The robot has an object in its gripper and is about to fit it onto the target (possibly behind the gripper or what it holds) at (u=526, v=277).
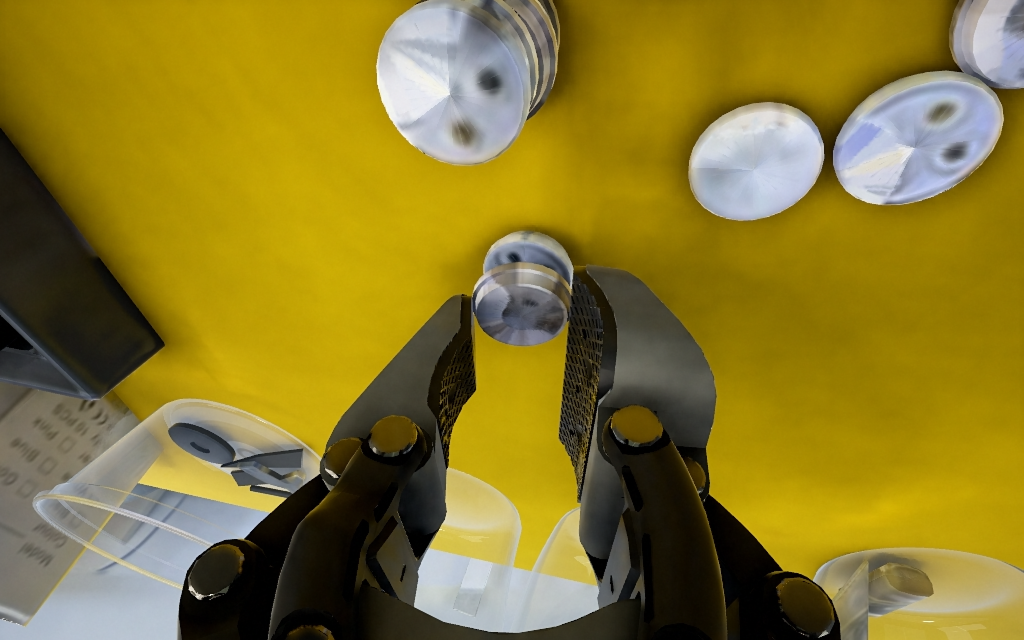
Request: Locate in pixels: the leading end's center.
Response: x=522, y=298
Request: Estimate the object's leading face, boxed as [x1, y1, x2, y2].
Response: [472, 260, 572, 331]
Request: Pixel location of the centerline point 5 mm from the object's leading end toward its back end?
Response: x=521, y=312
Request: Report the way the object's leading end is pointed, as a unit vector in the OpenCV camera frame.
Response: [0.05, -0.74, 0.68]
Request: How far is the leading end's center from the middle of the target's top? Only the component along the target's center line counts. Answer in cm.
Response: 1.27 cm
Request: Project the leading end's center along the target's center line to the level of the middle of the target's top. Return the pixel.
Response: x=532, y=268
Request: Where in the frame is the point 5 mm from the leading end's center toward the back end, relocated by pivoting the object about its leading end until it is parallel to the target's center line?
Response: x=518, y=311
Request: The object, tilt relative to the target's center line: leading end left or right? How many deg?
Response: Left, 11 degrees
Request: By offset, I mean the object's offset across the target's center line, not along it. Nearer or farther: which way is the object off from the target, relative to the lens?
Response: Nearer
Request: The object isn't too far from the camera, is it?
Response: No, it isn't.
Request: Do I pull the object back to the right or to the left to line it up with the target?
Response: left
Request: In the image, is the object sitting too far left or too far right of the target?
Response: Right
